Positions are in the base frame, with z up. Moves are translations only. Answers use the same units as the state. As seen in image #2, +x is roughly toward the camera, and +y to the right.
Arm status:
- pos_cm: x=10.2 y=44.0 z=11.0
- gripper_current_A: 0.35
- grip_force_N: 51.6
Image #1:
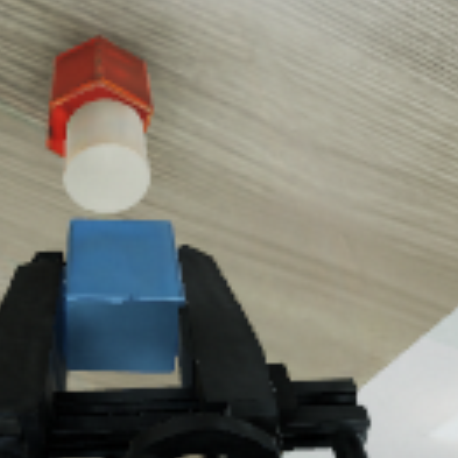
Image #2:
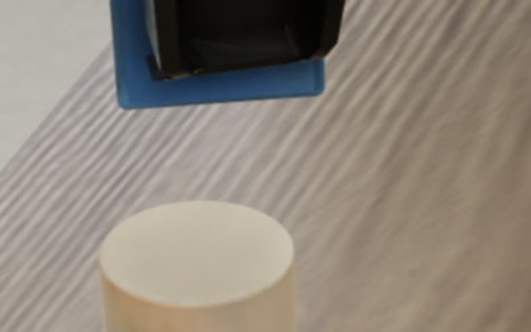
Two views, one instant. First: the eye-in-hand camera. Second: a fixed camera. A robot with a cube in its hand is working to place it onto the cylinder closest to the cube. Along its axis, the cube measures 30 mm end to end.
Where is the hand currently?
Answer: x=10.2 y=44.0 z=11.0
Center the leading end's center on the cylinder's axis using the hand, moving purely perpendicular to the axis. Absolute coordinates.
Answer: x=10.4 y=43.6 z=11.0
